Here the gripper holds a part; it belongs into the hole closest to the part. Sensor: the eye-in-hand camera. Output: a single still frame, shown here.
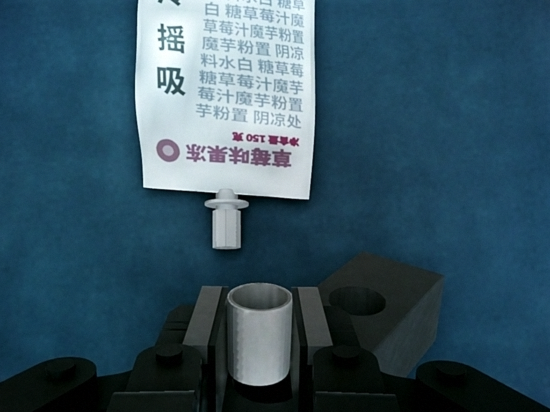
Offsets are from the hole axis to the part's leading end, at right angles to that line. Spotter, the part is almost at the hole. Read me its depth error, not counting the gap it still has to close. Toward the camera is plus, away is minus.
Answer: +8.4 mm

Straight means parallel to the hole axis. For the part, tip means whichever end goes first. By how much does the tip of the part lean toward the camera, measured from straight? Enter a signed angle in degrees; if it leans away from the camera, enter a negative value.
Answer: 4°

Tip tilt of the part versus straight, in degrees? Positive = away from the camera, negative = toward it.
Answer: -4°

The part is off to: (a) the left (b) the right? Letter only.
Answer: a

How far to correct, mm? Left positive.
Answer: -2.6 mm
